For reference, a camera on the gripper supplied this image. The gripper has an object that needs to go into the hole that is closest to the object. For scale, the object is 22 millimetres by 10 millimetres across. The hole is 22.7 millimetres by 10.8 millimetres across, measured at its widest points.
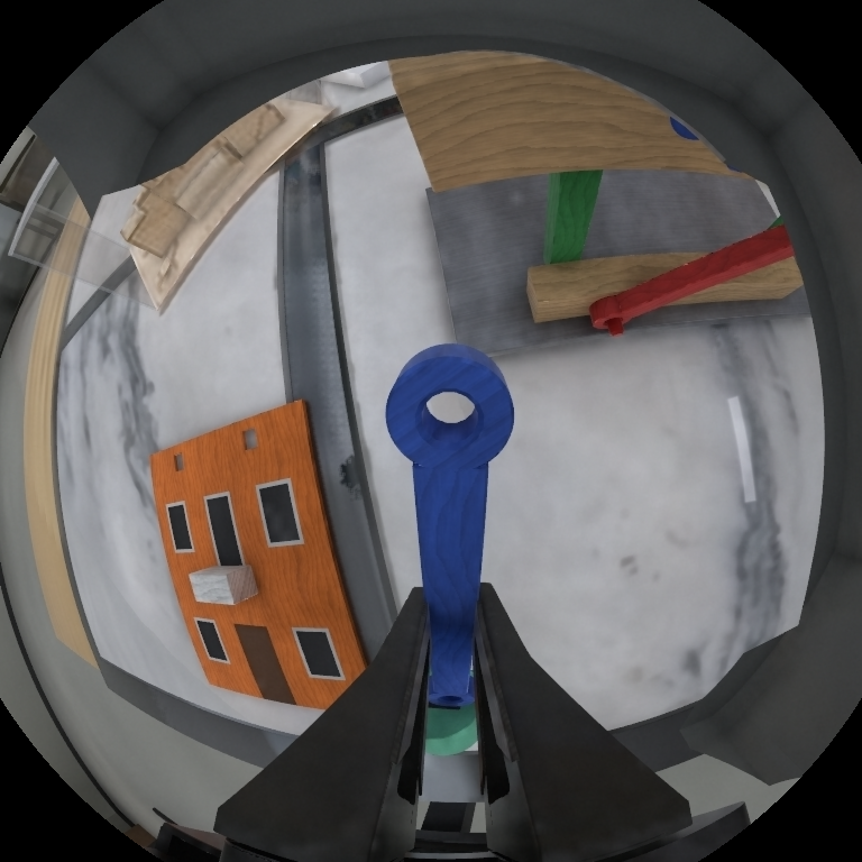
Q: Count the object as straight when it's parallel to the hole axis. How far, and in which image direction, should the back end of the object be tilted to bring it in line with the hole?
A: 5° to the left

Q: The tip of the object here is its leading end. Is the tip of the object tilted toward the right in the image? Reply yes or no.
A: no

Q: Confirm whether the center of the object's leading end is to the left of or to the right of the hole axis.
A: right

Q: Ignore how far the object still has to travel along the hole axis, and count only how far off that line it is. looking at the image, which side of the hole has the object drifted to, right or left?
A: right

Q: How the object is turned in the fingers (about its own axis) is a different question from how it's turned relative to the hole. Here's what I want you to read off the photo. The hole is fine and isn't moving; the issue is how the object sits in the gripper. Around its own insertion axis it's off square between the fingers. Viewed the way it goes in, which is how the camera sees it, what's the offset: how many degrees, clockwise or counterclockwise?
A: 3 degrees clockwise

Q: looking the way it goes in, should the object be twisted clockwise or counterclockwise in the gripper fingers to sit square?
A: counterclockwise

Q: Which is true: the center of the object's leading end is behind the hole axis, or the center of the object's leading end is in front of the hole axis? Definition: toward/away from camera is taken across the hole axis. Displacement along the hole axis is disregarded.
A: in front

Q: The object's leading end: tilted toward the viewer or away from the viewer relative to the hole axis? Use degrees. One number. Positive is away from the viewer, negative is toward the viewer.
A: 6

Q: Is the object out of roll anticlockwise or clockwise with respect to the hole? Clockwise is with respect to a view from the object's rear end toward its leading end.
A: anticlockwise

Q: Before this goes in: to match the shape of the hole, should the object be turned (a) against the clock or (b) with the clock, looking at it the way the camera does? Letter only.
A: b
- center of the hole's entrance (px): [434, 697]
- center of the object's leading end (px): [450, 697]
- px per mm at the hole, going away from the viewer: 1.8
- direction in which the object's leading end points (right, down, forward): [0.04, 0.89, 0.46]
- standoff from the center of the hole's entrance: 3.0 mm
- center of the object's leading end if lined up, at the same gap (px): [433, 695]
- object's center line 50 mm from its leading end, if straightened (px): [434, 646]
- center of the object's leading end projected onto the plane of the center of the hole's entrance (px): [451, 699]
